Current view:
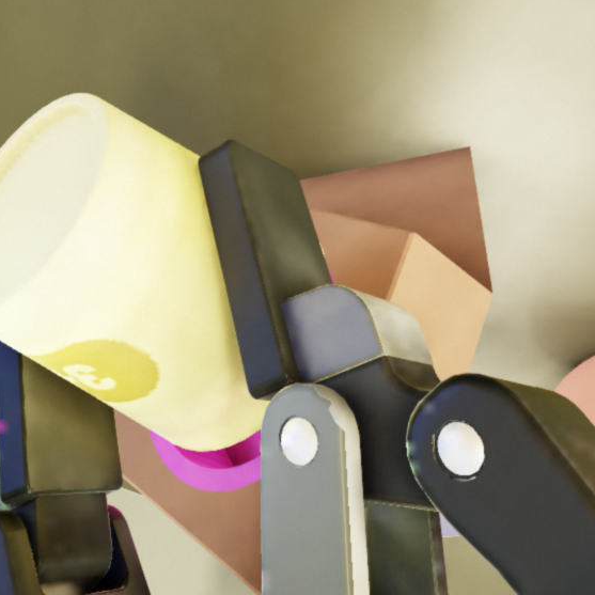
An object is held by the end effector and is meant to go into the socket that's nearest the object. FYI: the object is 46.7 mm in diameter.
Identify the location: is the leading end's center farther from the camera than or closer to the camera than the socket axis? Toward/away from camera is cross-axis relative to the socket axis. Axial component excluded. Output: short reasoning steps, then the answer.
Leading end at (225, 314), socket at (234, 346)
Gap along the axis ≈ 28.3 mm
Pushed straight in, it lands at (314, 363)
Its miss has a component of 79.6 px closer to the camera
Scale that way ≈ 3.41 px/mm
Offset = 79.6 / 3.41 = 23.3 mm
So: closer

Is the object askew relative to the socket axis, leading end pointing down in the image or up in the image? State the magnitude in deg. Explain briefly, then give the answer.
Leading end at (225, 314)
30 mm back along its center line: (110, 247)
If it were straight, that would be at (107, 251)
The difference has a component of 4.5 px up in the image
At about 6.23 px/mm, that's 4.5 / 6.23 = 0.7 mm
Its rear end leans asin(0.7 / 30) = 1° that way, so its leading end points down in the image
So: down, 1°

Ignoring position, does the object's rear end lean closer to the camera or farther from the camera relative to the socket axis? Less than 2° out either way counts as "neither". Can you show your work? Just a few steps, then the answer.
Leading end at (225, 314)
30 mm back along its center line: (110, 247)
If it were straight, that would be at (107, 251)
The difference has a component of 0.1 px closer to the camera
At about 3.24 px/mm, that's 0.1 / 3.24 = 0.0 mm
Its rear end leans asin(0.0 / 30) = 0° that way
So: neither

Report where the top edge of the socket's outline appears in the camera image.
(280, 246)

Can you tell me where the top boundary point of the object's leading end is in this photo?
(279, 204)

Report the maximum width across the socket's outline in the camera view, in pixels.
234 px

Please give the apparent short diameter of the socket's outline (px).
156 px

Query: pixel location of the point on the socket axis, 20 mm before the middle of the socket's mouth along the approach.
(174, 316)
